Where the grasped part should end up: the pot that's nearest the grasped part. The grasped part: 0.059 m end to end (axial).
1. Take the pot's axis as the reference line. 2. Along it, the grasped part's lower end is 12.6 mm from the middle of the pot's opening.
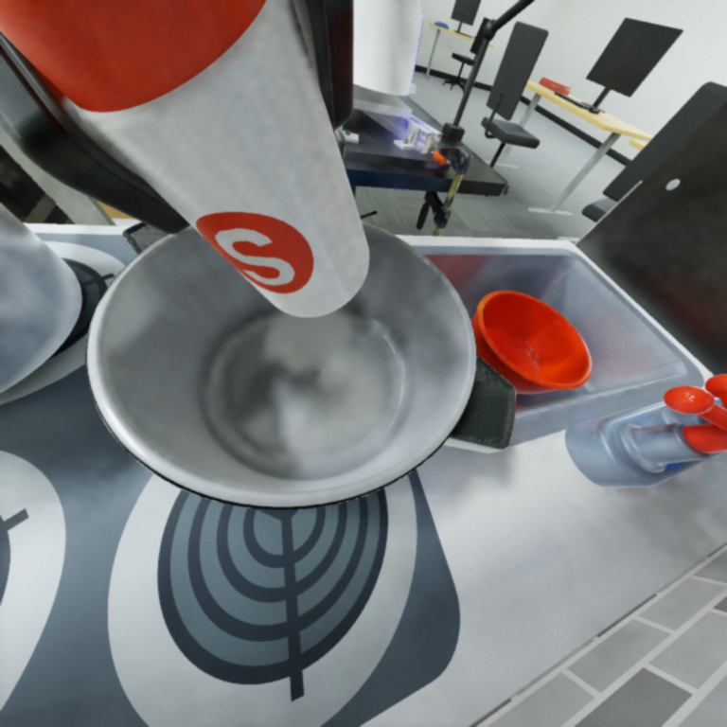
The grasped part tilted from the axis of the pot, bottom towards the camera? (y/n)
No
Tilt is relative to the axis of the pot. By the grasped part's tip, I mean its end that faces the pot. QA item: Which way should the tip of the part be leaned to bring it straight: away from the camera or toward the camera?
The tip should be leaned 15° toward the camera.
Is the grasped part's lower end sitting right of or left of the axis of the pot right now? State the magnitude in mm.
Right, 0.3 mm
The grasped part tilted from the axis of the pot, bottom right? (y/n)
Yes
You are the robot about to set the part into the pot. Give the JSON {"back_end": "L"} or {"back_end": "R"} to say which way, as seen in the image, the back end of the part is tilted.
{"back_end": "L"}
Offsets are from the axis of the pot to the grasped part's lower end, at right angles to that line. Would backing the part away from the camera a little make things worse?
Yes
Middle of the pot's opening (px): (315, 301)
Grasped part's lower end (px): (316, 269)
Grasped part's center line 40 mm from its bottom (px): (204, 86)
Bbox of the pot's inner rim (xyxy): [99, 210, 469, 492]
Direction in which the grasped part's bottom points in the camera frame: [0.18, 0.22, 0.96]
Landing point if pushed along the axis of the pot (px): (316, 298)
